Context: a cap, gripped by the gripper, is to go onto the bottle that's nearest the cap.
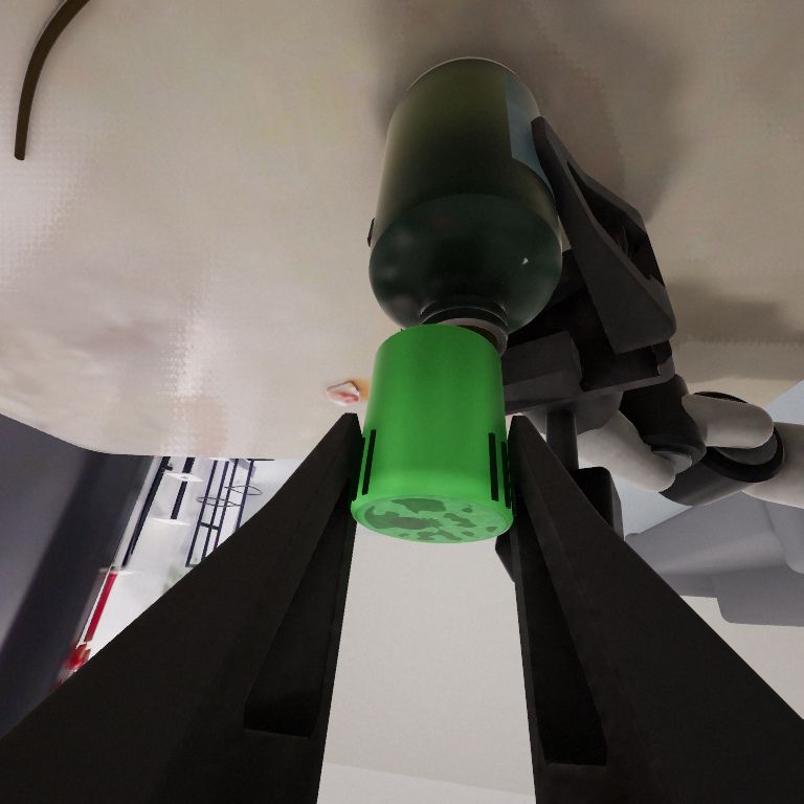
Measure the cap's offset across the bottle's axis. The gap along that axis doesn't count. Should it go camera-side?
Yes.
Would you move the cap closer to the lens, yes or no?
Yes
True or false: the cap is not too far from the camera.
False
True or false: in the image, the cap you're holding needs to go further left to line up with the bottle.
False
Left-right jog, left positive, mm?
-7.3 mm
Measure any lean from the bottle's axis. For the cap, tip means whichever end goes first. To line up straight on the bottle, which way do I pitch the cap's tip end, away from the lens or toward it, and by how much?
Toward the lens, 7°
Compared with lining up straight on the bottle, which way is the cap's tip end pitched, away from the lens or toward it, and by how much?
Away from the lens, 7°
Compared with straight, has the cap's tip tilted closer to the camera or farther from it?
Farther from the camera.
